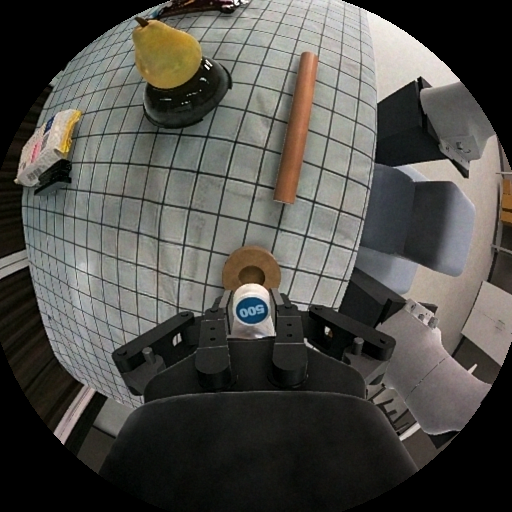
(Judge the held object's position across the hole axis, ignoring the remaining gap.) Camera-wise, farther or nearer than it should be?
Nearer
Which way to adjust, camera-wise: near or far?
Far.
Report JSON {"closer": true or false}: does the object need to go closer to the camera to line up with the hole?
{"closer": false}
